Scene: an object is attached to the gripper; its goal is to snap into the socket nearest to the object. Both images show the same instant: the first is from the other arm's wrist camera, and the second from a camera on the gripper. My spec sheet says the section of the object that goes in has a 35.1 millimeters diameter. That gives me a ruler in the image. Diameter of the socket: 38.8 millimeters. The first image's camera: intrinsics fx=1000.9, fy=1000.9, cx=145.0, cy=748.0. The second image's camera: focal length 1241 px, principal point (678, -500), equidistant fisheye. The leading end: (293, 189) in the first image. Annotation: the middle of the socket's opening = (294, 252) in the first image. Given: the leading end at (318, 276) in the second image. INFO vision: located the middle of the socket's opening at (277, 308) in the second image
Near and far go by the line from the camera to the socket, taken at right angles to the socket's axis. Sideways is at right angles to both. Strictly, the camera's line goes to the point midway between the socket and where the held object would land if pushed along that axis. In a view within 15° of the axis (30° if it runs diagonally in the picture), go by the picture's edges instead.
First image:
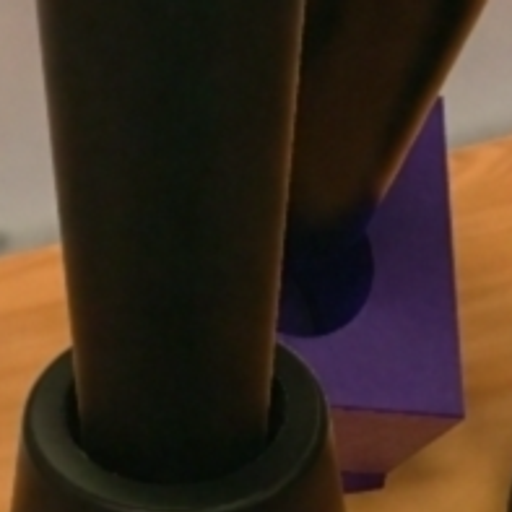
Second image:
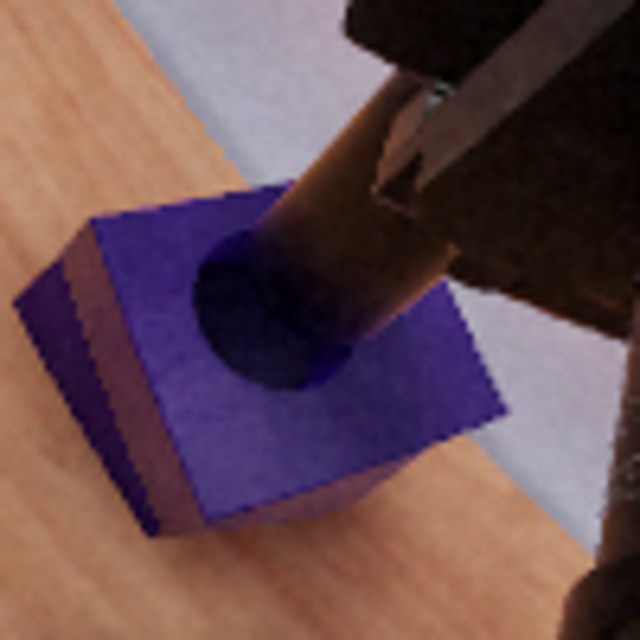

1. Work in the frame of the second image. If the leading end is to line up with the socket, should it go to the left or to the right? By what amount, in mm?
5.0 mm left
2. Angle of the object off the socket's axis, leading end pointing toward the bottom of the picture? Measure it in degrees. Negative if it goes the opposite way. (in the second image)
9
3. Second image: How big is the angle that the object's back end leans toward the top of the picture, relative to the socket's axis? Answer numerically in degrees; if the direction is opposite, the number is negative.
9
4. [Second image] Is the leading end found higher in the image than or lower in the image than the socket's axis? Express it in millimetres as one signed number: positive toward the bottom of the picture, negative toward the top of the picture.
-7.5
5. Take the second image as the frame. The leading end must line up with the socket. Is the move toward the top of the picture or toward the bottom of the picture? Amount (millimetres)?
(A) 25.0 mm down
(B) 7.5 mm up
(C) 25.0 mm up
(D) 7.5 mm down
D
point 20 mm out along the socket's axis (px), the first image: (335, 196)
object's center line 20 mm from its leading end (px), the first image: (323, 115)
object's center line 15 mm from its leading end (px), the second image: (346, 250)
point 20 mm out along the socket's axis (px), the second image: (309, 287)
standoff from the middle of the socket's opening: 8.7 mm
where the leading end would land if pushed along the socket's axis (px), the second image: (304, 285)
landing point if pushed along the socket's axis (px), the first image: (277, 214)
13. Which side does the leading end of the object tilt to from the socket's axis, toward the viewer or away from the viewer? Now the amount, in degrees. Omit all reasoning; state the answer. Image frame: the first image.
0°
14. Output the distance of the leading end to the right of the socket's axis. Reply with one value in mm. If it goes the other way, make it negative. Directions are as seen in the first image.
-7.8
